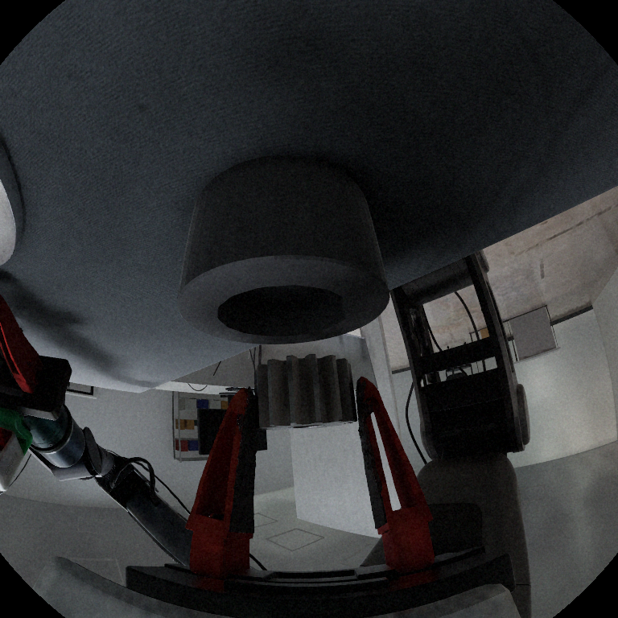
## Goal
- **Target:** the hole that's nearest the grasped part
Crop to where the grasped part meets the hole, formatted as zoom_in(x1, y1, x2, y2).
zoom_in(160, 230, 400, 470)
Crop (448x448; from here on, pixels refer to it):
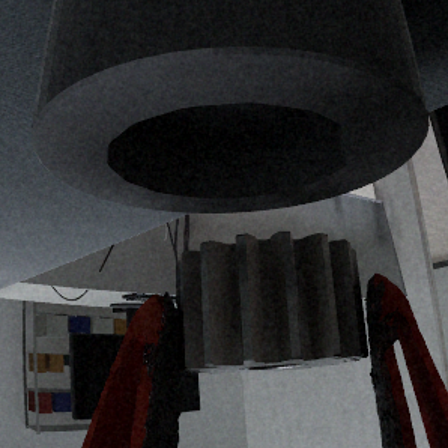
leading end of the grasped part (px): (265, 259)
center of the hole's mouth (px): (231, 161)
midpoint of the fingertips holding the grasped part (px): (268, 286)
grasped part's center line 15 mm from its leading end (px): (270, 321)
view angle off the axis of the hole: 69°
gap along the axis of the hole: 11.3 mm
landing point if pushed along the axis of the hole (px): (262, 213)
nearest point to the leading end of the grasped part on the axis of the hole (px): (234, 224)
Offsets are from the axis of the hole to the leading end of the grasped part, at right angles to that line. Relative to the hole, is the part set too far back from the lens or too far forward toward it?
Too far back from the lens, 36.3 mm.
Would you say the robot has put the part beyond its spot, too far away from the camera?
Yes
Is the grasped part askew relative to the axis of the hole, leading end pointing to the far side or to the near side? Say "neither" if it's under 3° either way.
far side
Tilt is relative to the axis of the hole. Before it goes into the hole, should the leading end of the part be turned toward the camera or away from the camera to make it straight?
toward
